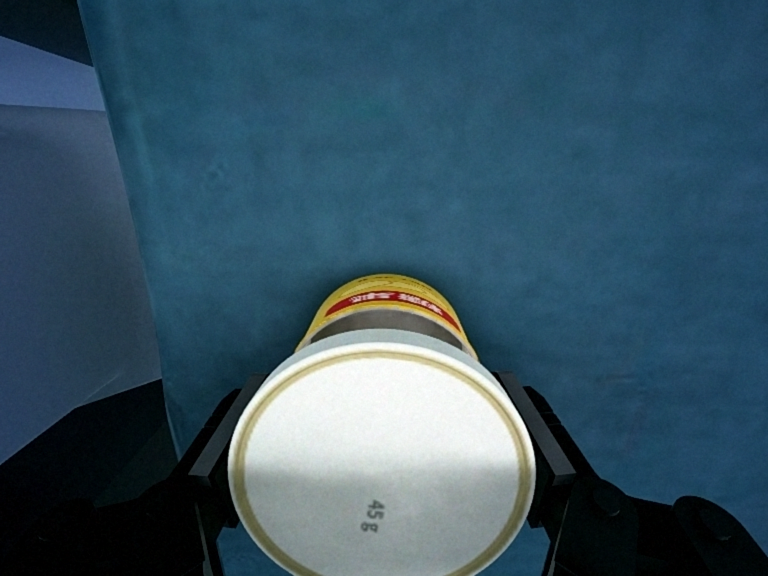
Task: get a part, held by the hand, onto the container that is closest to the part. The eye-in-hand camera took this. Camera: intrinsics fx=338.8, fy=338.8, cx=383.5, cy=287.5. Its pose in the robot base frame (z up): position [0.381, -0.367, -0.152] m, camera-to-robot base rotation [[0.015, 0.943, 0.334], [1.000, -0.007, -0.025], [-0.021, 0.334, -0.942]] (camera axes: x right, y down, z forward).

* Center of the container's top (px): (384, 397)
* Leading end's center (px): (381, 459)
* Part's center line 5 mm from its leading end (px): (380, 473)
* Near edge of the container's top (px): (387, 304)
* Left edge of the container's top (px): (284, 394)
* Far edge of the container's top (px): (381, 474)
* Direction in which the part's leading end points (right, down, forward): [0.02, -0.24, 0.97]
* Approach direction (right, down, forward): [0.02, -0.33, 0.94]
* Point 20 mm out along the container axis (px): (383, 439)
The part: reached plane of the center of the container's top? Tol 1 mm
No
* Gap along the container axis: 30.7 mm
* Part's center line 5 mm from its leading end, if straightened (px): (380, 475)
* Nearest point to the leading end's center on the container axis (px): (382, 469)
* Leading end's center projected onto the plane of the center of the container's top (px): (383, 389)
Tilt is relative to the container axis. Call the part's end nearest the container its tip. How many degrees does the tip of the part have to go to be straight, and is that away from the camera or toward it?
5.4°, toward the camera
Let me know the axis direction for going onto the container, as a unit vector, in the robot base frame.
[0.00, 0.00, -1.00]
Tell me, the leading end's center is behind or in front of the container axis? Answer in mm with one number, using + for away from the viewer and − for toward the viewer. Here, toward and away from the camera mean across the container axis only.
-3.4
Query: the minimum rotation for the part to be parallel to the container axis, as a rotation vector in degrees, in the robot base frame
[0, 5, 0]
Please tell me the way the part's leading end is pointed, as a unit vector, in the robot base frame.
[0.09, 0.00, -1.00]
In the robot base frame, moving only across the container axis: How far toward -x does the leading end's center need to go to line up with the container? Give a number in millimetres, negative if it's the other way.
-3.5
